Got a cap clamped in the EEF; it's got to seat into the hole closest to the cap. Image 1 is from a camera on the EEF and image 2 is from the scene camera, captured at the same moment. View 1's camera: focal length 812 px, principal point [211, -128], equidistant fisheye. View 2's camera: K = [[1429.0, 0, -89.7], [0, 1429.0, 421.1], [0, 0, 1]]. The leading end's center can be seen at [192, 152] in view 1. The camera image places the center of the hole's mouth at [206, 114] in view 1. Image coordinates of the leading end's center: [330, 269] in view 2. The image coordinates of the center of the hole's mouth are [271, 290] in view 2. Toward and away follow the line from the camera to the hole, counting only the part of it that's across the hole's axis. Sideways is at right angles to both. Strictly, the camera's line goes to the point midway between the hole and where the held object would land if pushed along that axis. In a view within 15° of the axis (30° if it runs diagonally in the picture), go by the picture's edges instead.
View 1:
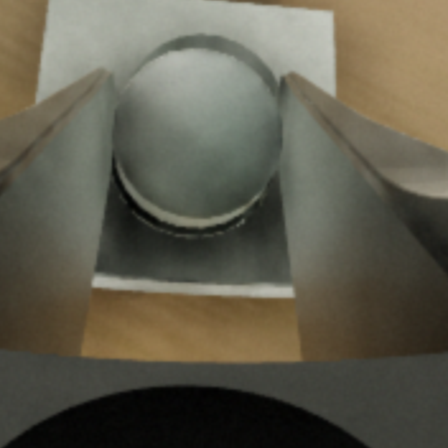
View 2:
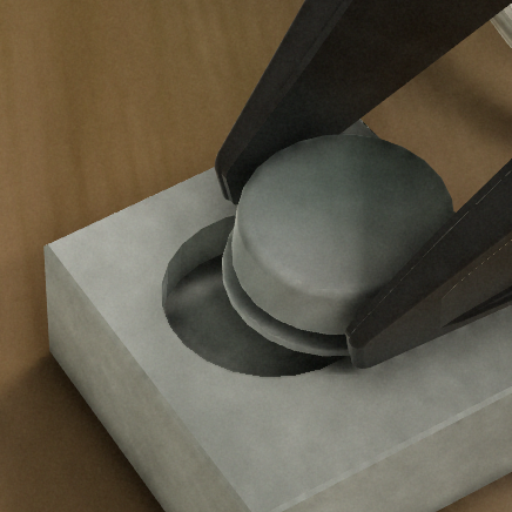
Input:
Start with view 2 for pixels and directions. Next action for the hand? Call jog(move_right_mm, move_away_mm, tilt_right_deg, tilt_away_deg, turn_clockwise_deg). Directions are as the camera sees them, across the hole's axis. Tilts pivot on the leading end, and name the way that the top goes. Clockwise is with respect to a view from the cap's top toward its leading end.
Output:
jog(-7.7, -3.5, -1, 3, 0)
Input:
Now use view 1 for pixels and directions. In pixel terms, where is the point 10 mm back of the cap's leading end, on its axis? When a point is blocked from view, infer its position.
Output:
[198, 136]
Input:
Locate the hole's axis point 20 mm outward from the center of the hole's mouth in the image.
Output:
[227, 79]
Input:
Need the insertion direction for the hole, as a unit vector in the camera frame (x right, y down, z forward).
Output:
[-0.17, 0.54, 0.82]
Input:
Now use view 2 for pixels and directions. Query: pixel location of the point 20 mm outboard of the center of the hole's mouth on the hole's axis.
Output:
[285, 195]
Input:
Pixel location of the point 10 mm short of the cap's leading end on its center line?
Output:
[341, 226]
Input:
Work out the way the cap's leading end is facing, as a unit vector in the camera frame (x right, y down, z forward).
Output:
[0.10, 0.50, 0.86]
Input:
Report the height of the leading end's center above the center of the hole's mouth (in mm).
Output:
2 mm
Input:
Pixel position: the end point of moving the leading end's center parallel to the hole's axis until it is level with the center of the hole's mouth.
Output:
[328, 279]
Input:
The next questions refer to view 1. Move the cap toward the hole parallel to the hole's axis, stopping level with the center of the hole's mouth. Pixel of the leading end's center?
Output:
[190, 155]
